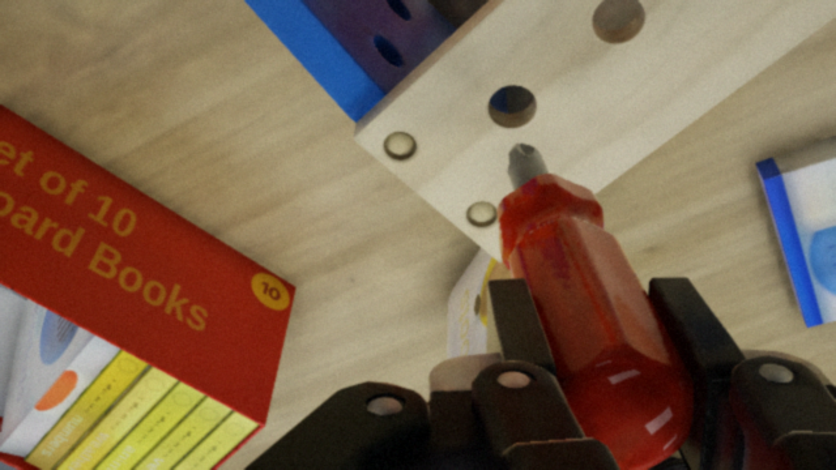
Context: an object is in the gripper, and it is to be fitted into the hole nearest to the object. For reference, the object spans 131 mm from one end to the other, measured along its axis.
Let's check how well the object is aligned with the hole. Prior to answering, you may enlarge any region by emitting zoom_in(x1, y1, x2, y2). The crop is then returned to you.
zoom_in(420, 60, 610, 250)
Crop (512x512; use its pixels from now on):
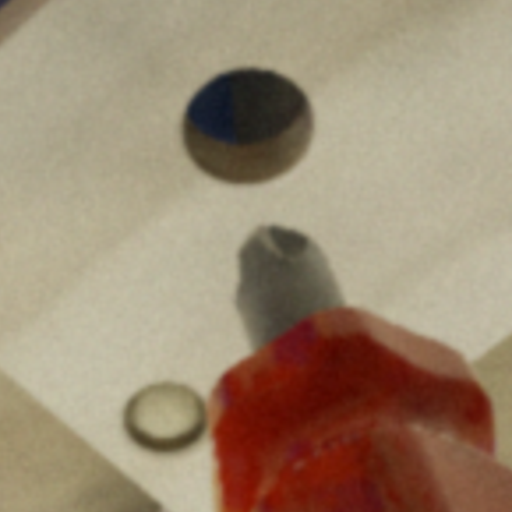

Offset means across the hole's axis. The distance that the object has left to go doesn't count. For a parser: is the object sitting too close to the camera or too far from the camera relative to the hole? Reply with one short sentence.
It is too far from the camera.

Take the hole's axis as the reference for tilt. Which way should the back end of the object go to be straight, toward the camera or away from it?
Away from the camera, by 11.8°.

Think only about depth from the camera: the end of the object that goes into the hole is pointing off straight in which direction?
Away from the camera

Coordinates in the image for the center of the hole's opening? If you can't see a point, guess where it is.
[248, 128]

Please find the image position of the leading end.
[266, 241]

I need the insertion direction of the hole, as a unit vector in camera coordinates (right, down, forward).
[0.04, -0.60, 0.80]

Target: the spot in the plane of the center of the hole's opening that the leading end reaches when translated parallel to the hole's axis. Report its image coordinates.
[256, 142]
